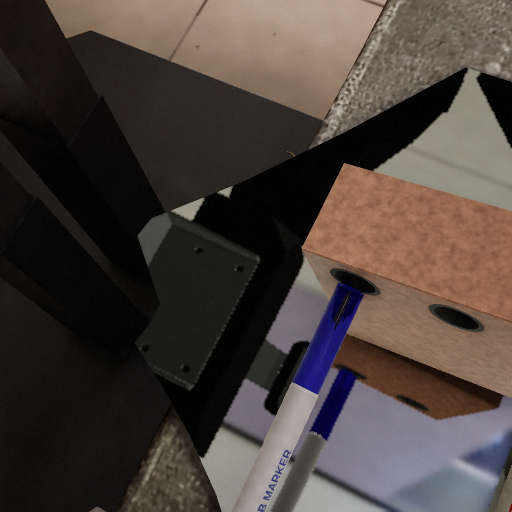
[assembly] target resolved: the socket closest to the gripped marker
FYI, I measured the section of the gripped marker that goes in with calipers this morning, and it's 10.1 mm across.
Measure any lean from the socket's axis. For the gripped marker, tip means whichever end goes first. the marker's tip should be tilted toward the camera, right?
no
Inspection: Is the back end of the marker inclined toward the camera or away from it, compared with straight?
The back end is inclined 8° away from the camera.
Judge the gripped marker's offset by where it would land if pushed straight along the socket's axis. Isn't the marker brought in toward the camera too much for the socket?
No
